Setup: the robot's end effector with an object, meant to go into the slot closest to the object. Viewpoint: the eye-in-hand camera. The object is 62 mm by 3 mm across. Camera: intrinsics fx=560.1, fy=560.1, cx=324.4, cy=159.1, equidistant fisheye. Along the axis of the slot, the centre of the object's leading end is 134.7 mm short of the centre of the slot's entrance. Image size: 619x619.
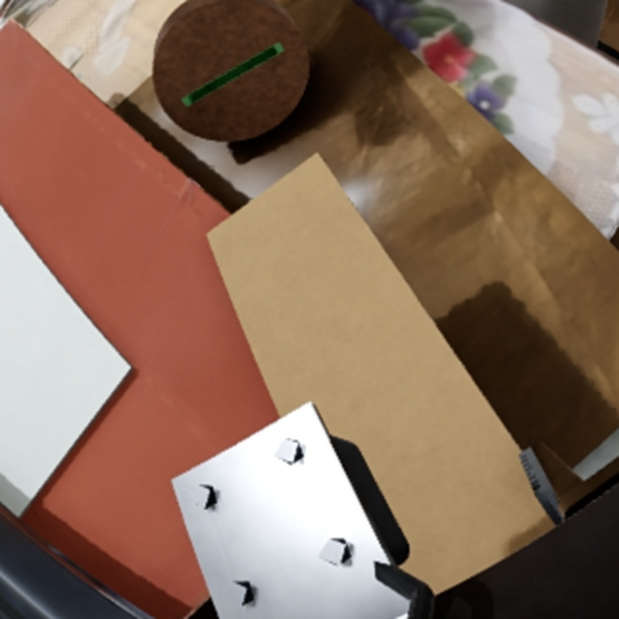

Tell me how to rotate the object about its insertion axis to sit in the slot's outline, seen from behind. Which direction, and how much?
Clockwise, 5 degrees
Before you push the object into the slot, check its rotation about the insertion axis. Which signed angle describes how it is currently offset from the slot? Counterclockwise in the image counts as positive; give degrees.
+5°
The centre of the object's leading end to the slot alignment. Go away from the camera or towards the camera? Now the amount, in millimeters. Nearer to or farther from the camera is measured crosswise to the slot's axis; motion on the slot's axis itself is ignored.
Away, 6 mm
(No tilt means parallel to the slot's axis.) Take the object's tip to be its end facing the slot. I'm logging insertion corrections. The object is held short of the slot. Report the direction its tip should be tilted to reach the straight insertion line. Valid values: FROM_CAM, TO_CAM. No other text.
FROM_CAM
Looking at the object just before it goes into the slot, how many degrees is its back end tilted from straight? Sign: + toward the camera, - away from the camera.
-5°
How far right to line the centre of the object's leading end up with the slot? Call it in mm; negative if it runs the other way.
+1
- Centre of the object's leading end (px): [262, 195]
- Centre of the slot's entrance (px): [232, 74]
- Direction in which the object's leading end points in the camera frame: [-0.40, -0.58, 0.71]
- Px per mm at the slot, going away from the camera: 1.4
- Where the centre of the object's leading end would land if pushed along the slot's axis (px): [228, 67]
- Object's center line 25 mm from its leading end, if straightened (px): [272, 232]
